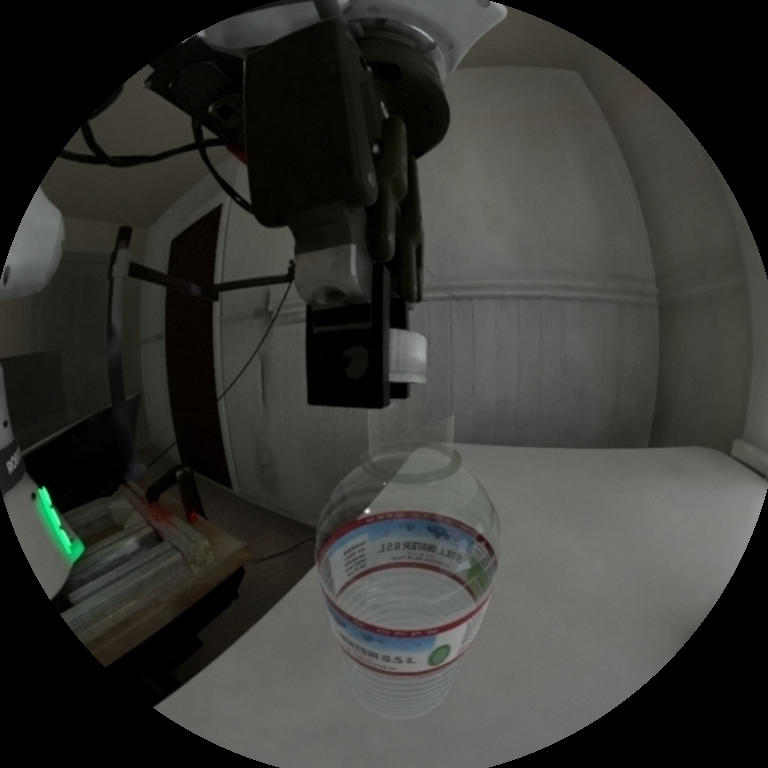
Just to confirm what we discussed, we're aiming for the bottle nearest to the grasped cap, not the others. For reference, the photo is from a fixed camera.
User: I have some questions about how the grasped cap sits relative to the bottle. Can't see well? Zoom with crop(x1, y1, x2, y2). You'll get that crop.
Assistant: crop(290, 320, 510, 540)
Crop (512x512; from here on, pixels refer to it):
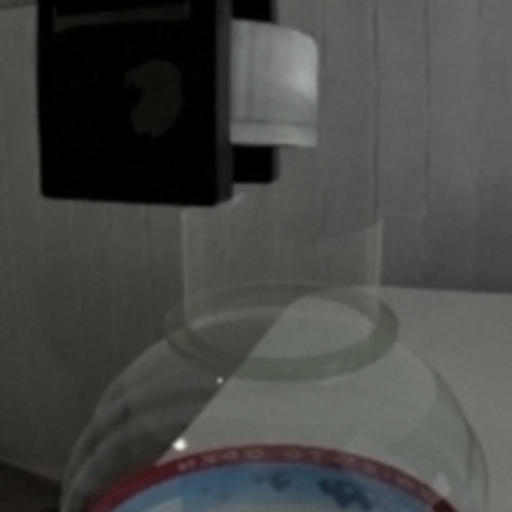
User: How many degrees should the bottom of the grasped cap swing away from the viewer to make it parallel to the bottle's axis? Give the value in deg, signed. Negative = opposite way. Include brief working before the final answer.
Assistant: If it were straight, the grasped cap would be seen about 83° from end-on
It's seen about 91° from end-on
Its back end leans 91 - 83 = 8° away from the viewer, so its bottom points toward the viewer
Answer: 8
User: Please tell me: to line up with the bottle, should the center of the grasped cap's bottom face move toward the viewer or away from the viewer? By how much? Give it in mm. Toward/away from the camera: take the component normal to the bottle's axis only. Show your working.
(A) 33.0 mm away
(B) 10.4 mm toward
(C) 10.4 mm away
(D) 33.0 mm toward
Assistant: Bottom at (211, 143), bottle at (281, 316)
Gap along the axis ≈ 20.8 mm
Pushed straight on, it lands at (214, 288)
Its miss has a component of 28.0 px away from the viewer
Scale that way ≈ 2.7 px/mm
Offset = 28.0 / 2.7 = 10.4 mm
Answer: B
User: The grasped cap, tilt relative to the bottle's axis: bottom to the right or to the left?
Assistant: left
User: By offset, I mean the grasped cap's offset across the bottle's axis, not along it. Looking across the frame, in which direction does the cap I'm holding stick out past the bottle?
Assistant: To the left.
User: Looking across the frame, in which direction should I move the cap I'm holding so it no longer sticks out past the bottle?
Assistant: To the right.
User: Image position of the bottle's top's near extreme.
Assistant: (289, 370)
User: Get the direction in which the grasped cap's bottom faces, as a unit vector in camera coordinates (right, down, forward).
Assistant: [-0.03, 1.00, -0.01]
